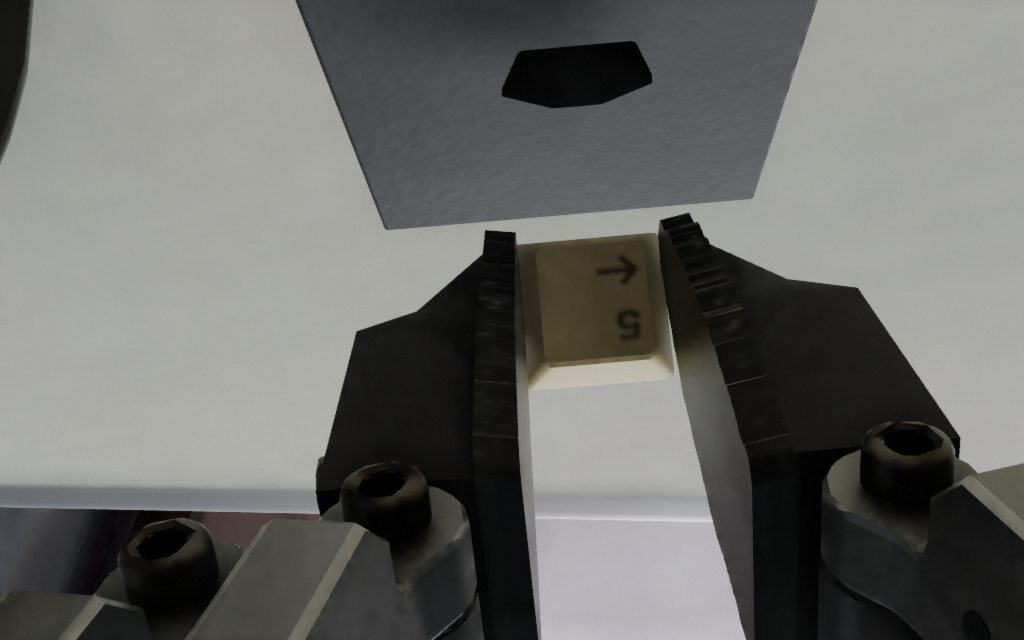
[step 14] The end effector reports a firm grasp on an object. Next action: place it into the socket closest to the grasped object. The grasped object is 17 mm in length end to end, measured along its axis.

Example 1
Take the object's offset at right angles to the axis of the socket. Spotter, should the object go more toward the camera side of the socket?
No
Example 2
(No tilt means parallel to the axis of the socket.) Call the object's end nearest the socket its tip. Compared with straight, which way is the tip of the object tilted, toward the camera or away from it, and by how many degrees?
Toward the camera, 3°
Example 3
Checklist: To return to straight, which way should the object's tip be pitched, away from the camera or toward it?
The tip should be pitched 3° away from the camera.
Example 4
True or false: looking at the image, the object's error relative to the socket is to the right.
False
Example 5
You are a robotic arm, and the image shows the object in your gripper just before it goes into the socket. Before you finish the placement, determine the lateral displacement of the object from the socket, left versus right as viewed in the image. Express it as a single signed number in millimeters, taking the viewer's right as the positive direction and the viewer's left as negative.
-0.8 mm
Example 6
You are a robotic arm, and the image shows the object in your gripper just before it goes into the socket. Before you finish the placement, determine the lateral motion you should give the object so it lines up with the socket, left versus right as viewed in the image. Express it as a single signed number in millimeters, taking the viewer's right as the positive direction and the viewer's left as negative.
+0.8 mm
